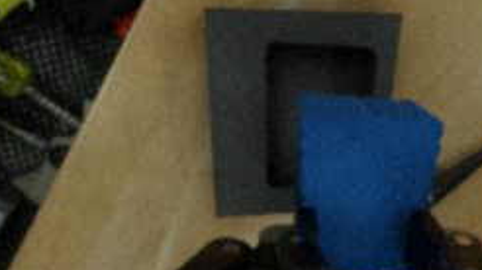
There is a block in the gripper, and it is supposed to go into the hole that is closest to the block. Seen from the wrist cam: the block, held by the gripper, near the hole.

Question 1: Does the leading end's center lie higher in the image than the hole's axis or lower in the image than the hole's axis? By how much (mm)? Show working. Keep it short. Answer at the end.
Leading end at (351, 170), hole at (319, 119)
Gap along the axis ≈ 29.3 mm
Pushed straight in, it lands at (331, 149)
Its miss has a component of 30.4 px down in the image
Scale that way ≈ 2.06 px/mm
Offset = 30.4 / 2.06 = 14.8 mm
Answer: 14.8 mm lower
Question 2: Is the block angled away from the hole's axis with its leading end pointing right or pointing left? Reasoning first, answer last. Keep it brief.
Leading end at (351, 170)
20 mm back along its center line: (359, 190)
If it were straight, that would be at (368, 189)
The difference has a component of 9.1 px left
At about 2.59 px/mm, that's 9.1 / 2.59 = 3.5 mm
Its back end leans asin(3.5 / 20) = 10° that way, so its leading end points right
Answer: Right
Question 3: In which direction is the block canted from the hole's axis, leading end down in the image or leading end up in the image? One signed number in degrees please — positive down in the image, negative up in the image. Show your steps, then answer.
Leading end at (351, 170)
20 mm back along its center line: (359, 190)
If it were straight, that would be at (368, 189)
The difference has a component of 0.2 px down in the image
At about 2.49 px/mm, that's 0.2 / 2.49 = 0.1 mm
Its back end leans asin(0.1 / 20) = 0° that way
Answer: 0
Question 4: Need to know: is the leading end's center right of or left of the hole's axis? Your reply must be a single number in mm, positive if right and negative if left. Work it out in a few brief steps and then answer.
Leading end at (351, 170), hole at (319, 119)
Gap along the axis ≈ 29.3 mm
Pushed straight in, it lands at (331, 149)
Its miss has a component of 13.4 px right
Scale that way ≈ 2.05 px/mm
Offset = 13.4 / 2.05 = 6.5 mm
Answer: 6.5
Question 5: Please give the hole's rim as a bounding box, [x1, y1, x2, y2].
[265, 42, 378, 188]
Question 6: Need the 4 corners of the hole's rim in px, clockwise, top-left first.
(265, 42), (378, 43), (363, 183), (265, 188)
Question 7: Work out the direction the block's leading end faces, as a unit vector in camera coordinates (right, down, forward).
[-0.01, -0.41, 0.91]
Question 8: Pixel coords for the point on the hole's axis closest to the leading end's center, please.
(337, 136)
